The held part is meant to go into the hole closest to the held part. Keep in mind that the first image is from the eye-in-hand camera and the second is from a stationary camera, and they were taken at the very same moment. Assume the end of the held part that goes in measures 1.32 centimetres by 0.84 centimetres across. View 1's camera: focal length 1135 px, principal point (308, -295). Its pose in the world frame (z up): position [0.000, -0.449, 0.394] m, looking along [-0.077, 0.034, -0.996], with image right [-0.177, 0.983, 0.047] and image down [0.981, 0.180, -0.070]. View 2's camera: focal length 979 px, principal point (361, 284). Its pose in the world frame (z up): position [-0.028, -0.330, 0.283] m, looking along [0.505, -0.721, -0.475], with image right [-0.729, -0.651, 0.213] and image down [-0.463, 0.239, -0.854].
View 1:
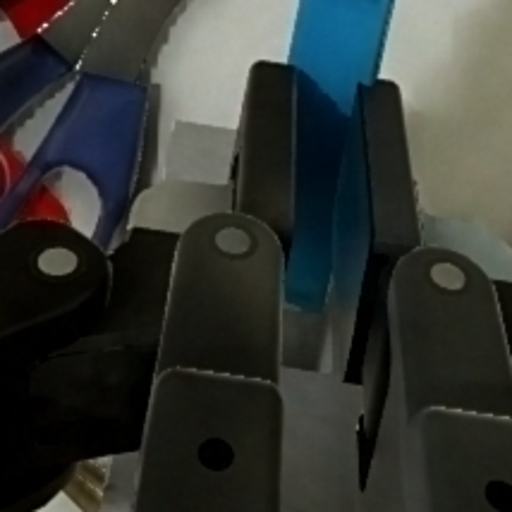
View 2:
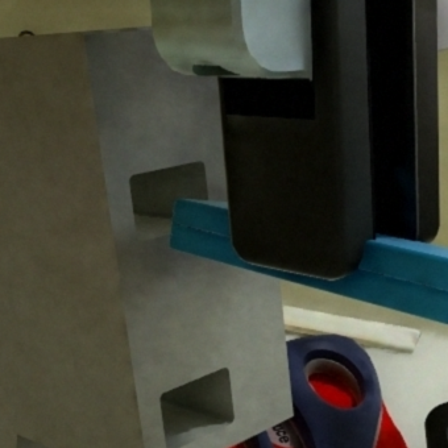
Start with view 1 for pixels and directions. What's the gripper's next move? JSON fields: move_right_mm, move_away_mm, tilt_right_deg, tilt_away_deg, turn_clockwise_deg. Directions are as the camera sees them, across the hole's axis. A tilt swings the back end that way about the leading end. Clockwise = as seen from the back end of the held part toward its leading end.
{"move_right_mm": 0.9, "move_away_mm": -3.5, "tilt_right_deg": 1, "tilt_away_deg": -4, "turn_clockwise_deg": -14}

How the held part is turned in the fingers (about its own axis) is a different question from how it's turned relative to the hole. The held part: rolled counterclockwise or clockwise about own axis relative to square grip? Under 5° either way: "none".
Clockwise
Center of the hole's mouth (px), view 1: (282, 336)
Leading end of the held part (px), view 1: (287, 285)
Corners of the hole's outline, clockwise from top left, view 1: (235, 301), (331, 316), (332, 374), (230, 358)
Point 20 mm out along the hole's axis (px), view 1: (305, 233)
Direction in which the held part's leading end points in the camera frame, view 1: [-0.18, 0.96, 0.22]
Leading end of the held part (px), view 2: (201, 224)
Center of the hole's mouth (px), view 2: (171, 200)
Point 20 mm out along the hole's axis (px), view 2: (254, 209)
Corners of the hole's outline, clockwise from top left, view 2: (128, 175), (204, 160), (211, 222), (137, 242)
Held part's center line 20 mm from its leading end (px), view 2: (289, 244)
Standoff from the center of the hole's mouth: 6.4 mm
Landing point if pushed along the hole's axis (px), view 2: (176, 221)
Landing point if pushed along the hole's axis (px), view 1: (280, 317)

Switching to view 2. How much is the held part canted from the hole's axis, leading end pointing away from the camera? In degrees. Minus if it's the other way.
-1
